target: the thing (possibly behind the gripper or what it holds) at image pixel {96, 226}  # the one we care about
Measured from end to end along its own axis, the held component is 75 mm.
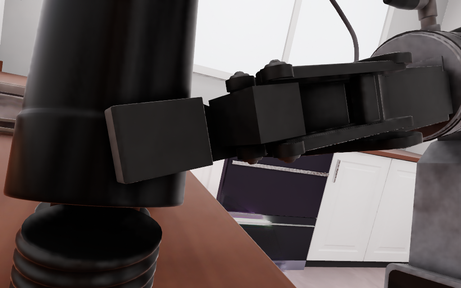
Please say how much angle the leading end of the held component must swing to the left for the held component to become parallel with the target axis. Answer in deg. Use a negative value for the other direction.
2
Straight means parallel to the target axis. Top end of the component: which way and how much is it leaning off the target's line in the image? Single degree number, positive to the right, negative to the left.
-2°
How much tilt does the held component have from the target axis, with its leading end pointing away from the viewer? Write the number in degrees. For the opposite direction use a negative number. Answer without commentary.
-16
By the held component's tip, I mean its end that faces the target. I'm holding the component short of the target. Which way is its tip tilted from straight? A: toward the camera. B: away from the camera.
A
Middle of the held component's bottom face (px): (101, 199)
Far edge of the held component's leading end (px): (102, 194)
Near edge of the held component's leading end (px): (99, 206)
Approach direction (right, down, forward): [-0.21, 0.97, 0.13]
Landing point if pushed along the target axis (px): (97, 226)
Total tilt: 16°
